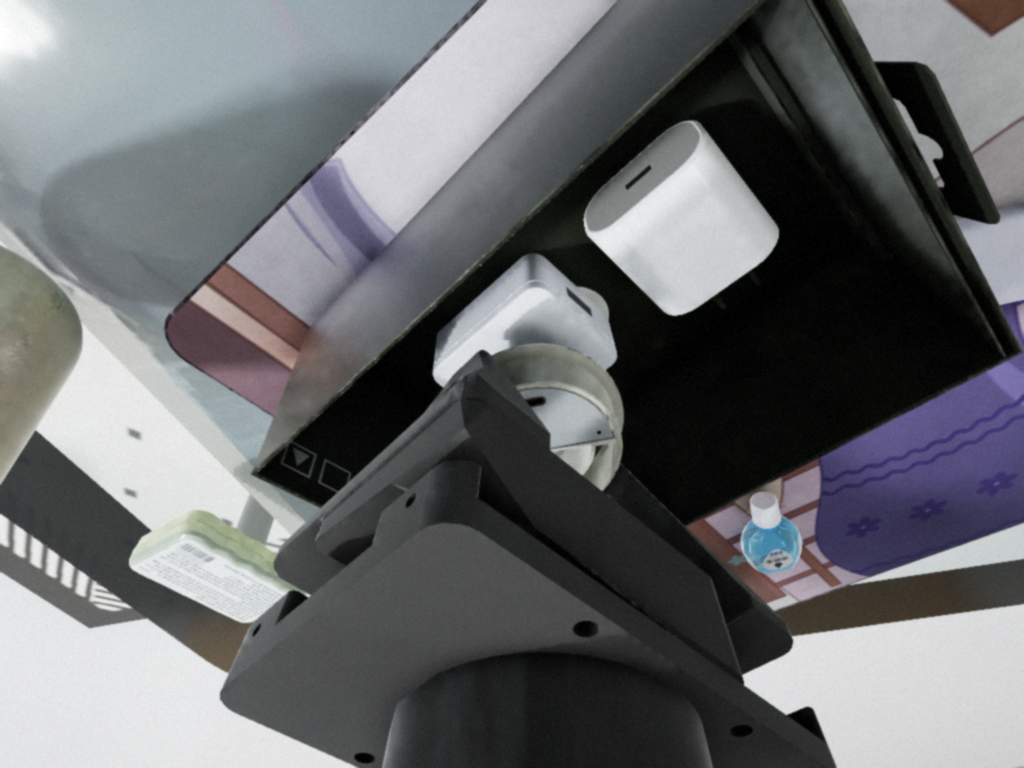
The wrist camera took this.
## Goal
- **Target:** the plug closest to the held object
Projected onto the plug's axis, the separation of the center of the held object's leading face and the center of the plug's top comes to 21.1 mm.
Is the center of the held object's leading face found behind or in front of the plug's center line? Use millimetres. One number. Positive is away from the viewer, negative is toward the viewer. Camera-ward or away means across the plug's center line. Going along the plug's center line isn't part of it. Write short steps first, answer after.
Leading end at [536, 421], plug at [524, 367]
Gap along the axis ≈ 21.1 mm
Pushed straight on, it lands at [532, 379]
Its miss has a component of 12.7 px away from the viewer
Scale that way ≈ 2.15 px/mm
Offset = 12.7 / 2.15 = 5.9 mm
Answer: +5.9
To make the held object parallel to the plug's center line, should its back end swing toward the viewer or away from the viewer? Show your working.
Leading end at [536, 421]
10 mm back along its center line: [538, 437]
If it were straight, that would be at [538, 443]
The difference has a component of 4.7 px toward the viewer
At about 2.17 px/mm, that's 4.7 / 2.17 = 2.2 mm
Its back end leans asin(2.2 / 10) = 13° that way, so its leading end points away from the viewer
Answer: away
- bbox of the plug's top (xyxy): [424, 279, 625, 437]
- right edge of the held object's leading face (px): [622, 413]
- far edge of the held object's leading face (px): [541, 489]
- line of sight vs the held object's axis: 33°
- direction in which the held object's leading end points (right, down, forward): [-0.03, -0.48, 0.88]
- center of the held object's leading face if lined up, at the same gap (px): [527, 408]
